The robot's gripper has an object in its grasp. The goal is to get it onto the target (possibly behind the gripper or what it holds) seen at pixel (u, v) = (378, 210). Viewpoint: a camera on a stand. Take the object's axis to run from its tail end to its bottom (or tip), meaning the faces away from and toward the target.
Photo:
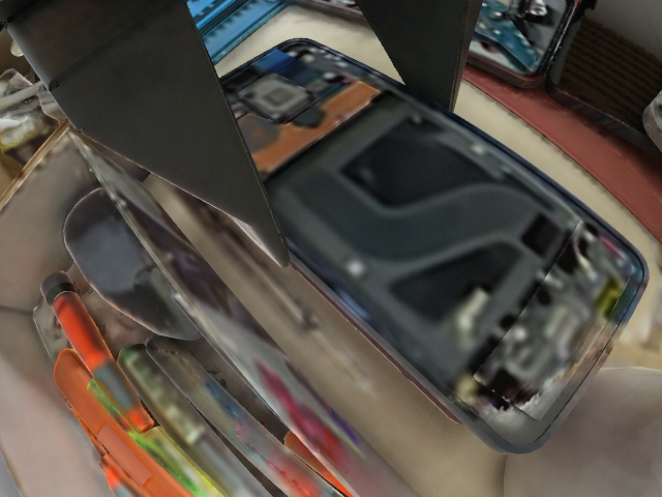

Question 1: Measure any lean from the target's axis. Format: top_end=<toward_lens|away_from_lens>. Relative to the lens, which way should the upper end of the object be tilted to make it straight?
top_end=toward_lens
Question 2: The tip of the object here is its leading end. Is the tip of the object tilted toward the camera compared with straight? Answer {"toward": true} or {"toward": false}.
{"toward": true}
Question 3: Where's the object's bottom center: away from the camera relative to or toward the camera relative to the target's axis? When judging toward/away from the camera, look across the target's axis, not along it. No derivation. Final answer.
toward
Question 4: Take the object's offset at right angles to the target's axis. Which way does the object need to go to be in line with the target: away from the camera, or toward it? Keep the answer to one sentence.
It needs to go away from the camera.
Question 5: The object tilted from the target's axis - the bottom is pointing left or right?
left
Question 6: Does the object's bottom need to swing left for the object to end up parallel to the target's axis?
no
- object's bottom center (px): (387, 191)
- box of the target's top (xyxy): [199, 67, 591, 418]
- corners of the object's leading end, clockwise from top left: (159, 136), (299, 47), (640, 276), (518, 480)
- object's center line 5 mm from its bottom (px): (388, 181)
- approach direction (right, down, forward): [0.29, 0.30, 0.91]
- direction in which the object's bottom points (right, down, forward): [0.15, 0.50, 0.85]
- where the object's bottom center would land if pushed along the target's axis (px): (389, 218)
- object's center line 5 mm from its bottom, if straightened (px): (386, 184)
